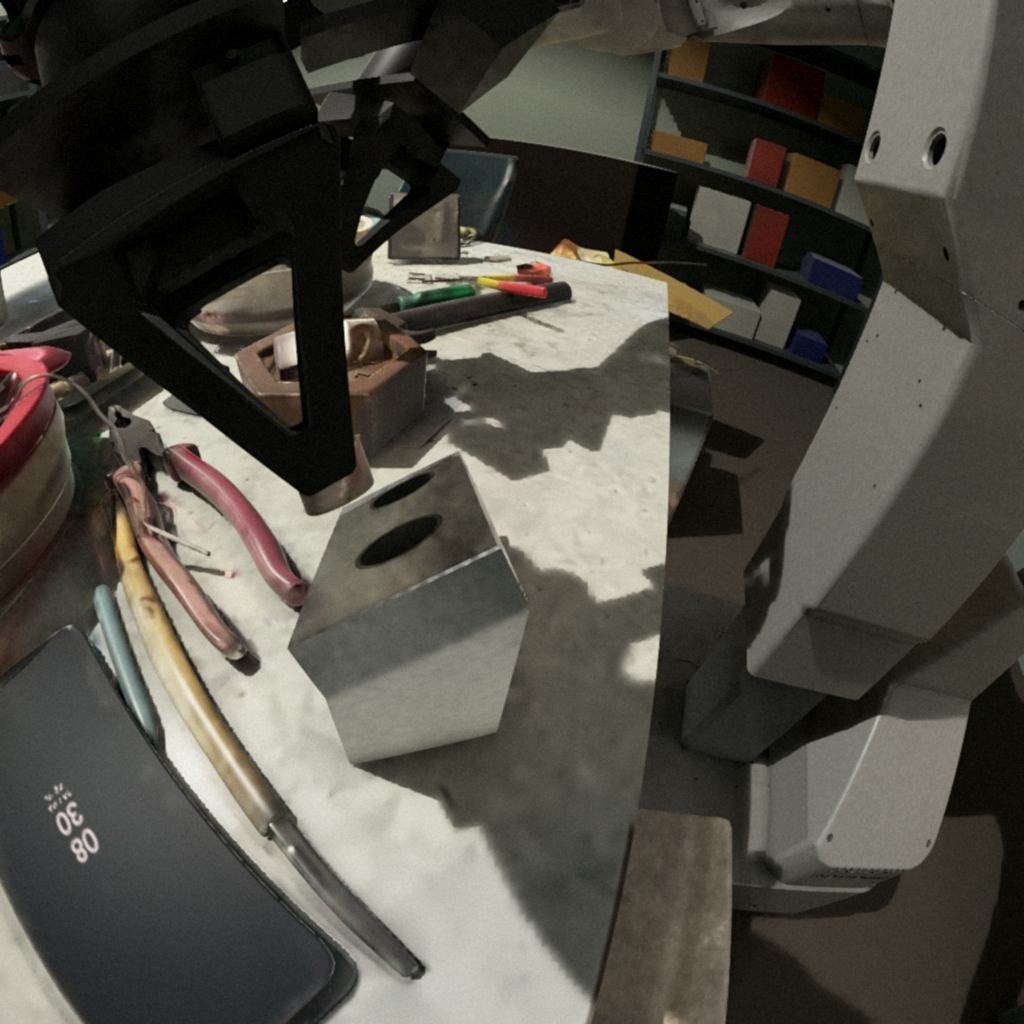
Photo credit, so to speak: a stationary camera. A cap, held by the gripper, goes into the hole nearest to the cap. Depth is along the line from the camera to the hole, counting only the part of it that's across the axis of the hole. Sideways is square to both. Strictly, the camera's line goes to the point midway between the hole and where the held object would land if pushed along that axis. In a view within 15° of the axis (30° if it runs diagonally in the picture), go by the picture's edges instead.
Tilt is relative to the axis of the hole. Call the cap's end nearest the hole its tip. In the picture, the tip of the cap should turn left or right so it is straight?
right
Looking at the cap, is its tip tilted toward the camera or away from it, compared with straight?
away
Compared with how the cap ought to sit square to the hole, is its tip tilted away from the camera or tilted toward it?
Away from the camera
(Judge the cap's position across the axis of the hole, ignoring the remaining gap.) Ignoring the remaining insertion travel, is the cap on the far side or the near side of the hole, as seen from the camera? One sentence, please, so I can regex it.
It is on the near side.
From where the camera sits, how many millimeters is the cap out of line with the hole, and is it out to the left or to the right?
7.9 mm, to the left
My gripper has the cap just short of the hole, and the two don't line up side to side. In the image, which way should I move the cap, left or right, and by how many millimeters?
Right, 7.9 mm
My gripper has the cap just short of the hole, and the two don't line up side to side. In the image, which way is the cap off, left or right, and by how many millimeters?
Left, 7.9 mm
